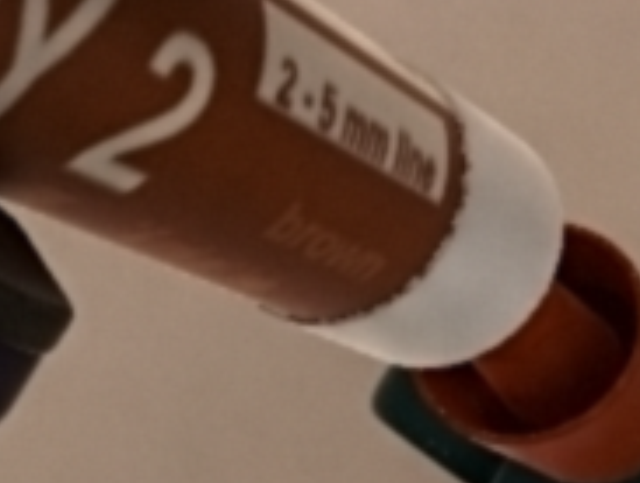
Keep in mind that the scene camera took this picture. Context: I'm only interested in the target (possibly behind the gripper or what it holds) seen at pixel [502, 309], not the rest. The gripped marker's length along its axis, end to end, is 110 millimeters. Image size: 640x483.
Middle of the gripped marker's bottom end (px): [443, 248]
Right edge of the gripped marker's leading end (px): [568, 212]
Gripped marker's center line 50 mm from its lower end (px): [22, 13]
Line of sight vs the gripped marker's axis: 28°
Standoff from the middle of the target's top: 13.4 mm
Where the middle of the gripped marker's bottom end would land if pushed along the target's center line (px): [500, 308]
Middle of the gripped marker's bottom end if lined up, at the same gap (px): [445, 249]

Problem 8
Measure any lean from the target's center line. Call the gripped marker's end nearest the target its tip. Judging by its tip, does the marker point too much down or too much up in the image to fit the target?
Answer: up

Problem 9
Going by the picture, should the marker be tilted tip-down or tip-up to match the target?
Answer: tip-down

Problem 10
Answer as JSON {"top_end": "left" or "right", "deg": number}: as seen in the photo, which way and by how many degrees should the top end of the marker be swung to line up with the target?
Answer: {"top_end": "right", "deg": 5}

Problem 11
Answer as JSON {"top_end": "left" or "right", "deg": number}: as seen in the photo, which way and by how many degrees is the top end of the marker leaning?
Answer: {"top_end": "left", "deg": 5}
